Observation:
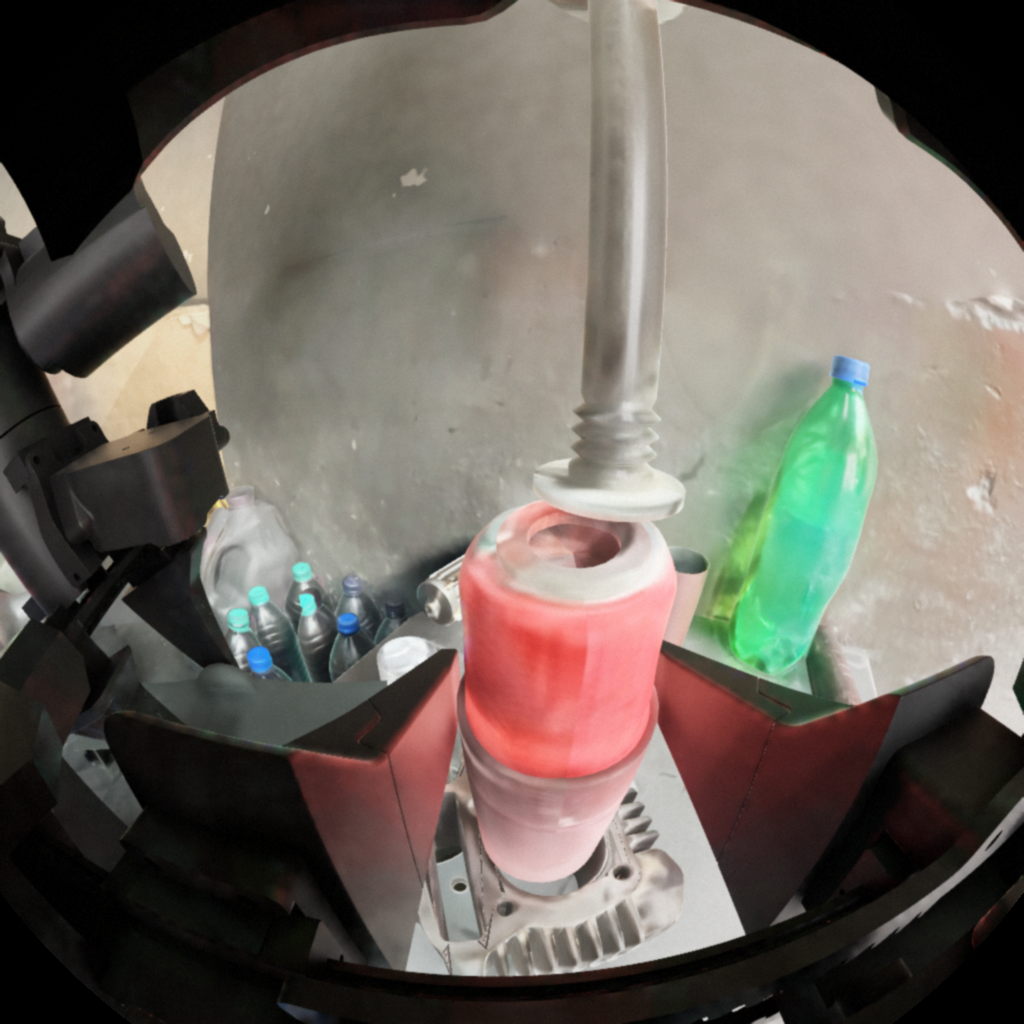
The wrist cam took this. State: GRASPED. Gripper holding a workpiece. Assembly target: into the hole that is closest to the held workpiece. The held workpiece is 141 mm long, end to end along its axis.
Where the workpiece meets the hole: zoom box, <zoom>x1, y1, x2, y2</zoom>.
<zoom>180, 394, 810, 1024</zoom>
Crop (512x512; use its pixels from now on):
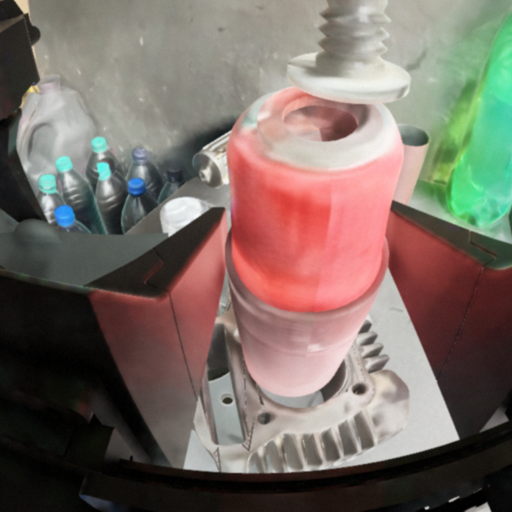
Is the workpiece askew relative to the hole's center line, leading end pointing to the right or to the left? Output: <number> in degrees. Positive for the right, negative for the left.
1
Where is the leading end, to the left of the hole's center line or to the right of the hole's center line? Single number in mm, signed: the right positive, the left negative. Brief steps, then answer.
Leading end at [292, 354], hole at [300, 367]
Gap along the axis ≈ 18.1 mm
Pushed straight in, it lands at [289, 367]
Its miss has a component of 10.7 px to the left
Scale that way ≈ 1.89 px/mm
Offset = 10.7 / 1.89 = 5.7 mm
Answer: -5.7
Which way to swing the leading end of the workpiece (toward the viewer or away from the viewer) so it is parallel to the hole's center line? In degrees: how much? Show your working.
If it were straight, the workpiece would be seen about 25° from end-on
It's seen about 19° from end-on
Its upper end leans 25 - 19 = 6° toward the viewer, so its leading end points away from the viewer
Answer: 6 degrees toward
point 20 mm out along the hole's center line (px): [304, 353]
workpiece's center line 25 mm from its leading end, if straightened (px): [297, 332]
